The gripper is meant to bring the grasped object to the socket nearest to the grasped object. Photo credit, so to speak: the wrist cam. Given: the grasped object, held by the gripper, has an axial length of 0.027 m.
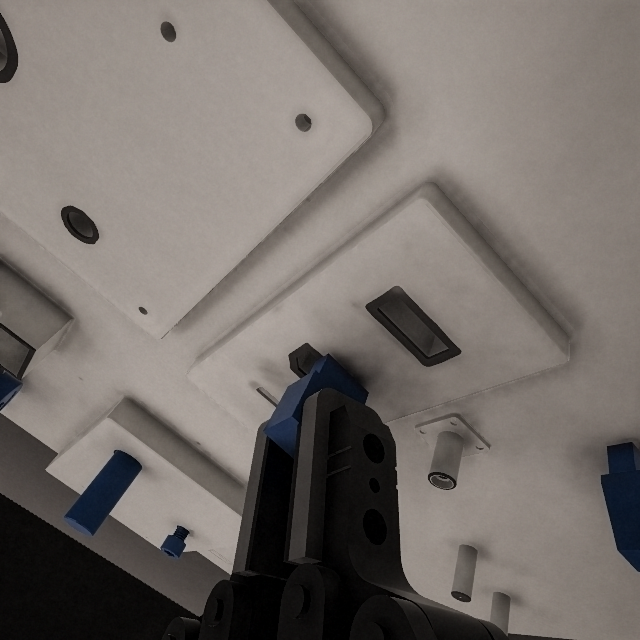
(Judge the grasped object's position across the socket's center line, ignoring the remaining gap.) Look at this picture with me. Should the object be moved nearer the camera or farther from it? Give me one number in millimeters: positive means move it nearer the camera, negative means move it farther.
-6.7 mm
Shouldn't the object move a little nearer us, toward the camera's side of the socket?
No
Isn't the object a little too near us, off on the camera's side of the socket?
Yes
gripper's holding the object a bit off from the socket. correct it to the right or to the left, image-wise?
to the left
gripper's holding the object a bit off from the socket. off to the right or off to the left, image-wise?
to the right
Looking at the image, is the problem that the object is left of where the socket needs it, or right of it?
It's right of it.
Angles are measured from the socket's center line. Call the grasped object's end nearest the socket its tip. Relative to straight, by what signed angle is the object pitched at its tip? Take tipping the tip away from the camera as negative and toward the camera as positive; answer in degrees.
-7°
